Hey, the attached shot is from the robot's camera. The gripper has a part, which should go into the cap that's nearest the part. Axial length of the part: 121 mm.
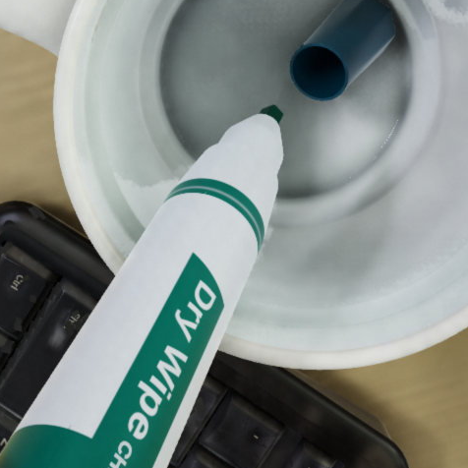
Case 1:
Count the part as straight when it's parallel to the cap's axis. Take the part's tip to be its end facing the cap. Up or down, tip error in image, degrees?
Up 5°
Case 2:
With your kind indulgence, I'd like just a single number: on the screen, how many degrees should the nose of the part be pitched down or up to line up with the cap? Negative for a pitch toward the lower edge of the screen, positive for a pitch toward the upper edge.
-5°
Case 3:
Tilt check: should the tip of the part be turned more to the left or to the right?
right
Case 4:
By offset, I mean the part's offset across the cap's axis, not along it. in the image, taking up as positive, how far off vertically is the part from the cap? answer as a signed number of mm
+3 mm
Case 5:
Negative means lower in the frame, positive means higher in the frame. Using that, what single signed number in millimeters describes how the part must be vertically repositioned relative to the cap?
-3 mm
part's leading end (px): (271, 110)
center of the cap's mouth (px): (318, 72)
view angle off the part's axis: 35 deg
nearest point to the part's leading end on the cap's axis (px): (269, 123)
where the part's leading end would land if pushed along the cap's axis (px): (320, 60)
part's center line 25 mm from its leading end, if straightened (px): (216, 166)
